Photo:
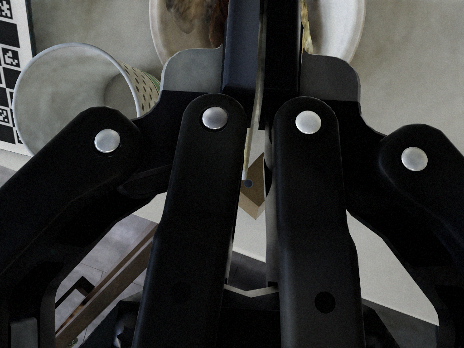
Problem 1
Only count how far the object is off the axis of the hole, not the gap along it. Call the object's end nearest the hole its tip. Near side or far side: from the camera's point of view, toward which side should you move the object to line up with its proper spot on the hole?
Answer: Far side
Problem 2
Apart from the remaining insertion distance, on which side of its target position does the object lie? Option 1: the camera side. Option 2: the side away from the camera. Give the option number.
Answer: 1
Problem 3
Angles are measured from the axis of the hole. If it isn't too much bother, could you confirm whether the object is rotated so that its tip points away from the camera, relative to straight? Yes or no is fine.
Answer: Yes
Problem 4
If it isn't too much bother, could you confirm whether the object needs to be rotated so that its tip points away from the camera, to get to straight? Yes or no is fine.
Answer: No
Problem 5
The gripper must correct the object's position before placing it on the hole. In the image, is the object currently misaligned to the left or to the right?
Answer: To the left
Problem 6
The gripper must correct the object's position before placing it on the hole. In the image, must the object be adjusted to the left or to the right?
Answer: To the right
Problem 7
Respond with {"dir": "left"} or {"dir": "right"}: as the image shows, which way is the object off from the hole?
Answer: {"dir": "left"}
